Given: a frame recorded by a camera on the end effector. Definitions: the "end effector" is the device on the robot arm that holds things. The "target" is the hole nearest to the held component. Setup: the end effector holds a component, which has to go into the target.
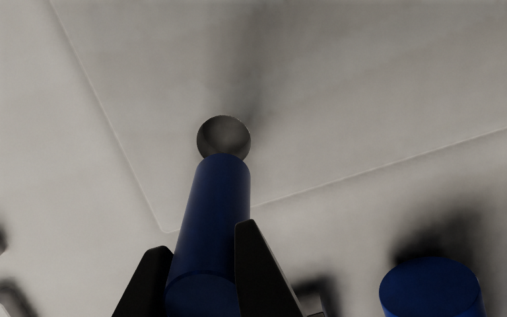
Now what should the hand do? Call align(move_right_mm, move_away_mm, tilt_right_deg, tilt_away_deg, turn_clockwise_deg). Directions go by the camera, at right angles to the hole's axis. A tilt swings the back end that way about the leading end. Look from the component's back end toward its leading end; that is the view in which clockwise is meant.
align(-2.1, -6.5, -2, -6, 0)
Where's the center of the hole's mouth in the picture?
(223, 141)
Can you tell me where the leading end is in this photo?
(222, 177)
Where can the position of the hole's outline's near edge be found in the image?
(229, 116)
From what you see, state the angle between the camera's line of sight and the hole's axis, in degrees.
19
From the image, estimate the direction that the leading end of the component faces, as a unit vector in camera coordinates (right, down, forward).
[0.00, -0.44, 0.90]
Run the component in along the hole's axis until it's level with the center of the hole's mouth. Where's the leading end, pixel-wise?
(226, 162)
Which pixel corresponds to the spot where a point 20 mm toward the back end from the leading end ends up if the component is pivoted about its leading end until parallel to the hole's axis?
(216, 209)
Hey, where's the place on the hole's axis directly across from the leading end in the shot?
(220, 155)
